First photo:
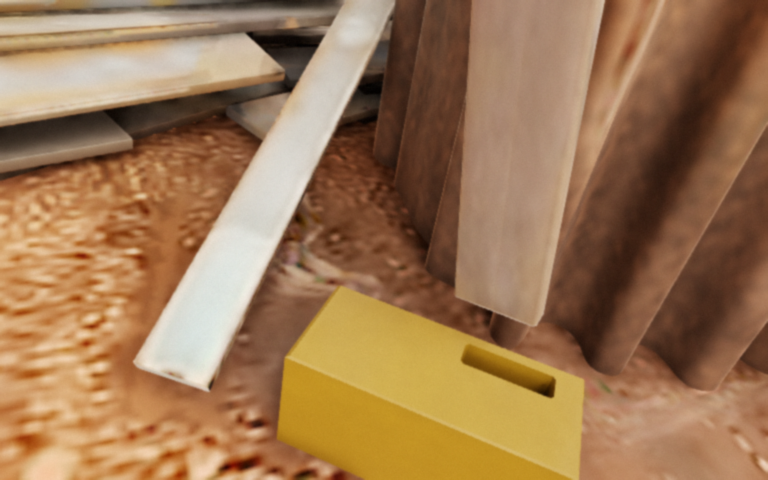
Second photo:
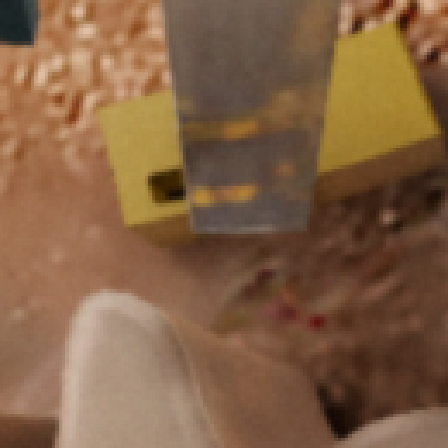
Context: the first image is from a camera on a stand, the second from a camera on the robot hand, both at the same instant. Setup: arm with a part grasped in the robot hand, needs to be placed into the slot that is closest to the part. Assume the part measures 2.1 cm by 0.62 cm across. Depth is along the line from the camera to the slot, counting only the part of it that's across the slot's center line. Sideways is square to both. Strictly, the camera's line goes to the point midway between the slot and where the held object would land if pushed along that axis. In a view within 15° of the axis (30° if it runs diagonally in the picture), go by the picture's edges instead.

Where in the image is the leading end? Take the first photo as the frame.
(497, 303)

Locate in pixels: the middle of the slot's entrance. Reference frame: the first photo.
(508, 370)

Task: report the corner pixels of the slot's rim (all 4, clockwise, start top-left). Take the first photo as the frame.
(466, 342), (556, 377), (553, 399), (459, 362)

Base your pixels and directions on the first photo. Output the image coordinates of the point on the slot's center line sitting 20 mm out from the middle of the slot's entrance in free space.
(537, 305)

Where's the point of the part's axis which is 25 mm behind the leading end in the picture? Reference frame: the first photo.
(508, 217)

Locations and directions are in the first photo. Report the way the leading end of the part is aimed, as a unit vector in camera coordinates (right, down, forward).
[0.03, 0.81, 0.58]

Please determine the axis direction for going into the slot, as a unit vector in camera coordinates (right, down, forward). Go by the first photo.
[-0.17, 0.81, 0.56]

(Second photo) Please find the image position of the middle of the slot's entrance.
(203, 177)

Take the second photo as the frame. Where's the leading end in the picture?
(249, 218)

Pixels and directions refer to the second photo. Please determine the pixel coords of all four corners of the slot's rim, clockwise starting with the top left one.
(146, 175), (253, 147), (262, 177), (154, 206)

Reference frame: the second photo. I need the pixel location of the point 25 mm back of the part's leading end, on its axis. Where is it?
(249, 177)

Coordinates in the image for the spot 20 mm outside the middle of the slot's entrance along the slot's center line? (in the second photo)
(182, 155)

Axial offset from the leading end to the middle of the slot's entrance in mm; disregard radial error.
7 mm

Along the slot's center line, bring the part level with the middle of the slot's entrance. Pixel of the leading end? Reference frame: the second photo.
(255, 224)

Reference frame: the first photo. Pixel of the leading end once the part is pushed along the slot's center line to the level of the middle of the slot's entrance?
(489, 325)

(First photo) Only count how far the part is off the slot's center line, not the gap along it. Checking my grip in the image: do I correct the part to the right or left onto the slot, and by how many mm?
Right, 8 mm

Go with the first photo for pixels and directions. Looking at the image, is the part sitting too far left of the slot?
Yes

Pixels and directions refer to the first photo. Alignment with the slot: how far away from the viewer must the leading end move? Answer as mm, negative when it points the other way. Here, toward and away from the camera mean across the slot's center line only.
-12

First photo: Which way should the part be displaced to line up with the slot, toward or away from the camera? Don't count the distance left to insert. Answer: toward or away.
toward

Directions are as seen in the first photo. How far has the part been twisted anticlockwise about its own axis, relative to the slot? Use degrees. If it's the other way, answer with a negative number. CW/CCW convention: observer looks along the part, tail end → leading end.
-13

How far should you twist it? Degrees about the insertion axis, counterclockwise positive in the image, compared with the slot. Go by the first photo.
+13

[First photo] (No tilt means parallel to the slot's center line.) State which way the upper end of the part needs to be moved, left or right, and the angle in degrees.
Right, 10 degrees

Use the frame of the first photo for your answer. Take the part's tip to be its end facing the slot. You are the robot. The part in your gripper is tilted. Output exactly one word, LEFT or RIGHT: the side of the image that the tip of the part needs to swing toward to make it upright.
LEFT

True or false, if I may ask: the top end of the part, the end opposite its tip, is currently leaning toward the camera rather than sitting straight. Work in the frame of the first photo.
True

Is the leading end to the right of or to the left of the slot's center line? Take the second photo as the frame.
Right

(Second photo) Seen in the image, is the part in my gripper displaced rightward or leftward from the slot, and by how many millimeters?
Rightward, 10 mm
